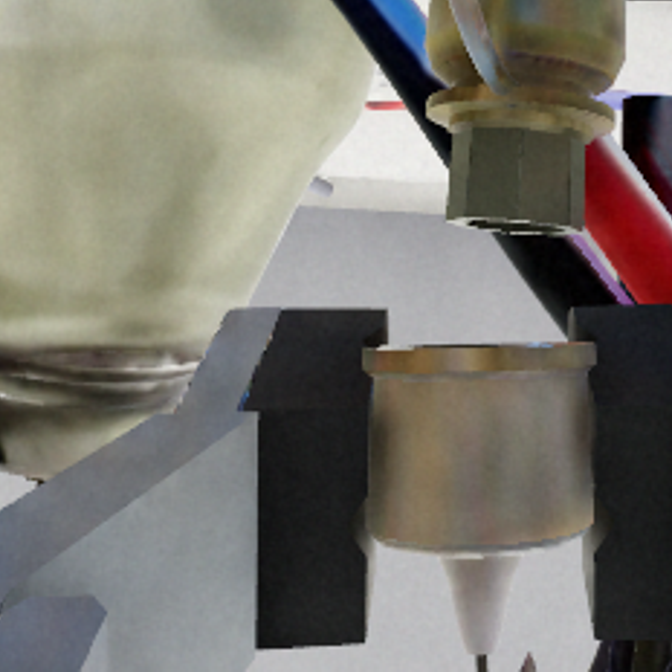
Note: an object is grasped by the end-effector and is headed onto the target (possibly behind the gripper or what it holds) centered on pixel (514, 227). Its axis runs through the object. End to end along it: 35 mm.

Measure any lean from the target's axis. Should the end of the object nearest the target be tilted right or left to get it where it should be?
right
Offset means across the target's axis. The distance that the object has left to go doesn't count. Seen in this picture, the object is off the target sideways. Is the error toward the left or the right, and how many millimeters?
Toward the left, 2.5 mm
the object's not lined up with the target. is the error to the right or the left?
to the left
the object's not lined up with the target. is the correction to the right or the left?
to the right
